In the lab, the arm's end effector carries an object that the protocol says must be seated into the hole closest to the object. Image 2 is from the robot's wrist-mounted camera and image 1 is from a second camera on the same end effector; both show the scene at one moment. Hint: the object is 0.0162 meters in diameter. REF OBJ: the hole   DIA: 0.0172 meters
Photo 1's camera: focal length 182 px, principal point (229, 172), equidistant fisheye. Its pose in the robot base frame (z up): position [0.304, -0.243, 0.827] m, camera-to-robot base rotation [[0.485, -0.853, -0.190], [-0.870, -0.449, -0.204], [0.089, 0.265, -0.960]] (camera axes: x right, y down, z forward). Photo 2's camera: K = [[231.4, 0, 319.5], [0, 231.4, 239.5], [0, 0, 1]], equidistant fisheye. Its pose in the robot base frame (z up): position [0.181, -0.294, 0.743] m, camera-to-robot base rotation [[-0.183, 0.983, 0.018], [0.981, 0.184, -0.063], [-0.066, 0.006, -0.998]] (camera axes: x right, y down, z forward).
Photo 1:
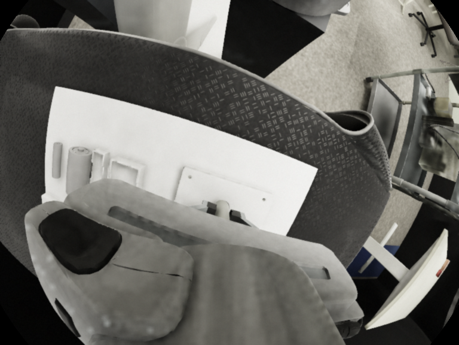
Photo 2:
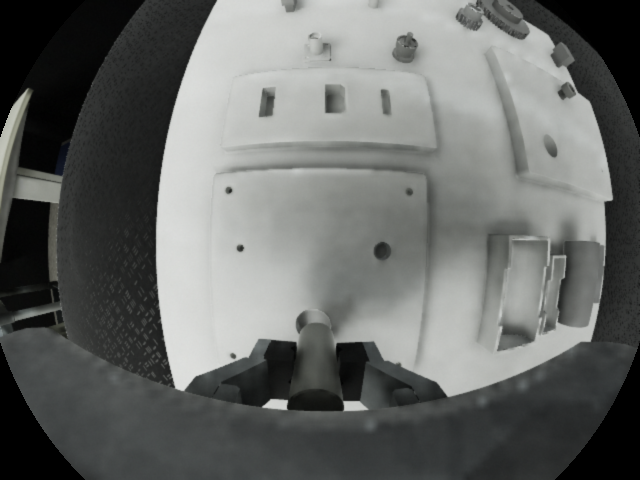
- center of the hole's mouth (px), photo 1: (221, 207)
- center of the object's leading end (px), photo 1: (221, 206)
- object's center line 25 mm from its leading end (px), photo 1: (221, 216)
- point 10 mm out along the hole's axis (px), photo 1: (222, 211)
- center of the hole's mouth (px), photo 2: (313, 325)
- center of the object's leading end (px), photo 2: (316, 337)
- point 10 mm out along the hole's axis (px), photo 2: (311, 333)
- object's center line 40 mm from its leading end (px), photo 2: (315, 391)
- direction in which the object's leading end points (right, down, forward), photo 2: [-0.01, -0.04, 1.00]
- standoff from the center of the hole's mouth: 6.6 mm
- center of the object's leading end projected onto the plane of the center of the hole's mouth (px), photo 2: (317, 332)
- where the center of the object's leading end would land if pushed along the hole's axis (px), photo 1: (221, 204)
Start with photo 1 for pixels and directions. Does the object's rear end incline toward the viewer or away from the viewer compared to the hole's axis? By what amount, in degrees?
toward, 4 deg
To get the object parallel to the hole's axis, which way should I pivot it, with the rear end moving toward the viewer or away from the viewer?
away
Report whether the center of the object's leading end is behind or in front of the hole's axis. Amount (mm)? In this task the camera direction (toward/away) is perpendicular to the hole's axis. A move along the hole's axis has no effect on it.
in front, 4.0 mm
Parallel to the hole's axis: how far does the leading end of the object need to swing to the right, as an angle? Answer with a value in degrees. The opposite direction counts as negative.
-3
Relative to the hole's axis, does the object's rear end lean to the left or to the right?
left
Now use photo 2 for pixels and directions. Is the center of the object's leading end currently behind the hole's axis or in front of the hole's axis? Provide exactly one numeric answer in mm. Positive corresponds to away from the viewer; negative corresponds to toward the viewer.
3.0
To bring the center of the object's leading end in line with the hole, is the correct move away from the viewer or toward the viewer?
toward
